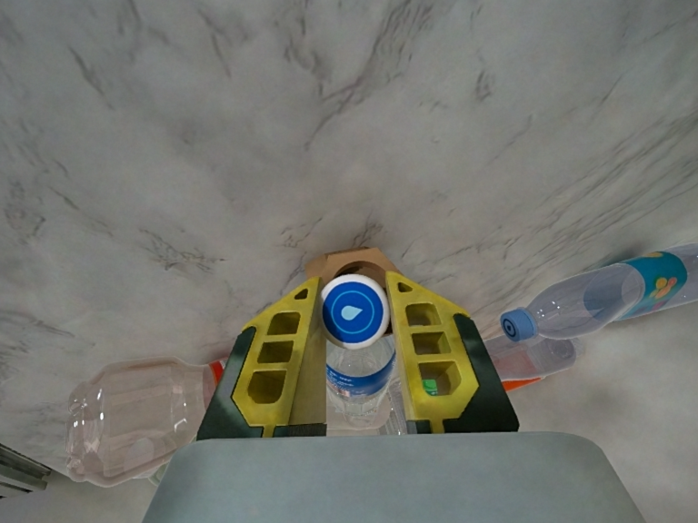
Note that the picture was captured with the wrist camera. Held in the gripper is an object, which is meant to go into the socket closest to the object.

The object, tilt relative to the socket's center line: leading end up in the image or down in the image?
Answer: up
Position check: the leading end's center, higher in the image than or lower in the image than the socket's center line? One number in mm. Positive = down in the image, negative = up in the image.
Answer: 10
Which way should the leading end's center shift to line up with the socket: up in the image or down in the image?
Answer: up
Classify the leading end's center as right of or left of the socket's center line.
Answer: left
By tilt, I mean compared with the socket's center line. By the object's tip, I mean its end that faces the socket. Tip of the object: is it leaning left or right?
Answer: Right.
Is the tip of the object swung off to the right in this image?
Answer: Yes.
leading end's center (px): (354, 308)
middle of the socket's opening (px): (362, 291)
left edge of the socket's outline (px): (329, 291)
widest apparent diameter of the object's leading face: 69 px
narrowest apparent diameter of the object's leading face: 68 px
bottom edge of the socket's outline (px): (363, 325)
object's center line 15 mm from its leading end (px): (352, 312)
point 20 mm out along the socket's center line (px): (368, 281)
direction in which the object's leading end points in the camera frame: [0.07, 0.07, 0.99]
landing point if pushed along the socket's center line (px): (352, 312)
